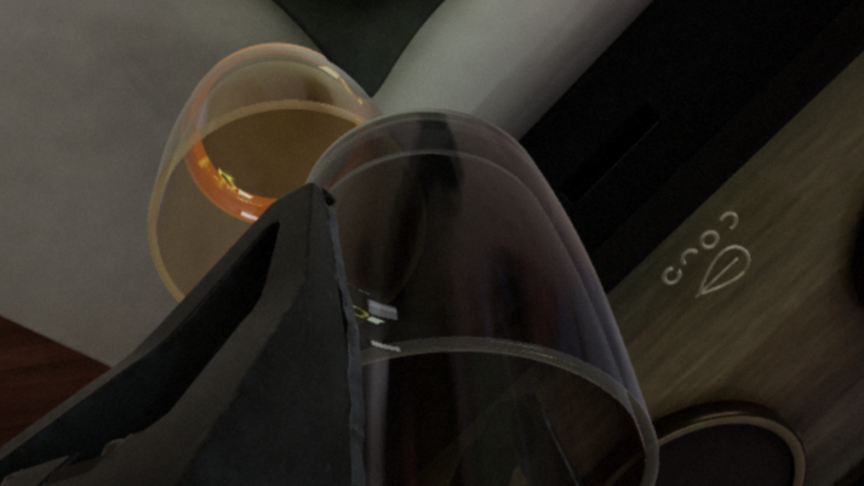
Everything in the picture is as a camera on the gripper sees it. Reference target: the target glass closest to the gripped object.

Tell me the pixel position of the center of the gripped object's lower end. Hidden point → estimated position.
(424,215)
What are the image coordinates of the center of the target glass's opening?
(293,234)
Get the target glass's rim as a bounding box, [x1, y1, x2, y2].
[155, 110, 419, 340]
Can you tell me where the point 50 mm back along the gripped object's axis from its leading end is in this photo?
(435,362)
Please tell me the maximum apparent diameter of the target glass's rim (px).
265 px
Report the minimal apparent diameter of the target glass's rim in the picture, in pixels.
229 px
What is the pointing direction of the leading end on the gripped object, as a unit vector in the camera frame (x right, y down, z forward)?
[-0.05, -0.59, 0.80]
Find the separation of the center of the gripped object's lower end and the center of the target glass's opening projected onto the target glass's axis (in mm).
9 mm
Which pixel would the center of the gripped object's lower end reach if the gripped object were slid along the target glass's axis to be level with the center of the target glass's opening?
(416,200)
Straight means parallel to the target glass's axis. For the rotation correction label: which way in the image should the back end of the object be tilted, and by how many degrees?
Right, 12°
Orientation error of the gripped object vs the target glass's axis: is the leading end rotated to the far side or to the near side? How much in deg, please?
Near side, 6 degrees
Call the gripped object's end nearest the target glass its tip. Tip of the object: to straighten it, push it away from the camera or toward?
Away
